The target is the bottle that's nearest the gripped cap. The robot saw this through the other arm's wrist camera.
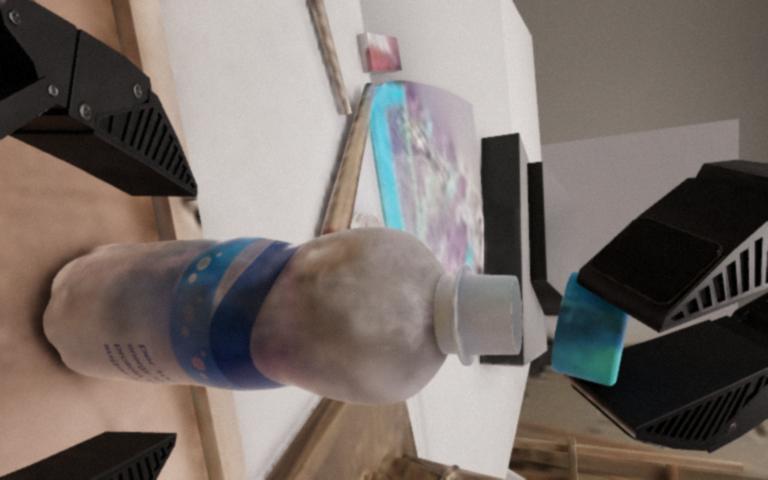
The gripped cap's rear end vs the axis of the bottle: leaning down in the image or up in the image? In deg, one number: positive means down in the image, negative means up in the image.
14
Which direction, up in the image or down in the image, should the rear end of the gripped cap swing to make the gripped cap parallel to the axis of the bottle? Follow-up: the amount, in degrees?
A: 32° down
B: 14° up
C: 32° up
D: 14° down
B
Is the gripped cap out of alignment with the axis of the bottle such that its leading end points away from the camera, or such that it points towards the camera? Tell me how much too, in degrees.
away, 3°
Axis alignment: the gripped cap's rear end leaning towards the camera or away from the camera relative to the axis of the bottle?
towards
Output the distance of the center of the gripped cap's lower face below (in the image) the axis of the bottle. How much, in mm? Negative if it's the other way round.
1.8
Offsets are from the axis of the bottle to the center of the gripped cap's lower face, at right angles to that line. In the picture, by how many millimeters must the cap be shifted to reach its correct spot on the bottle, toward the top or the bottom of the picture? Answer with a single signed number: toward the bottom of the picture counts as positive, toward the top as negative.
-1.8 mm
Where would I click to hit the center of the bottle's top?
(516, 314)
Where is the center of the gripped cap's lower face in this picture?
(563, 320)
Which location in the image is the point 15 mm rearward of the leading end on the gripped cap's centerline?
(617, 333)
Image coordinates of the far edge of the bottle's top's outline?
(522, 314)
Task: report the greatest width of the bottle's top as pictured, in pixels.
80 px
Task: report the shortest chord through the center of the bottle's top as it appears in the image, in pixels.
12 px
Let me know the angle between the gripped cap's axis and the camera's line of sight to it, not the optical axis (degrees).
84°
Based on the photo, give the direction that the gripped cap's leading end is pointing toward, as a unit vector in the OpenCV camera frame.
[-0.86, -0.17, 0.48]
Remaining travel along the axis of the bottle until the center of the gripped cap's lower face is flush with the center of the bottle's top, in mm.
13.8 mm
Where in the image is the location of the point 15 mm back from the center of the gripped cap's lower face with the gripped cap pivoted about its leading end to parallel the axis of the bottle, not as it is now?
(617, 321)
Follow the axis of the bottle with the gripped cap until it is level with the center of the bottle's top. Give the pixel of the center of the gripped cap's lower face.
(517, 320)
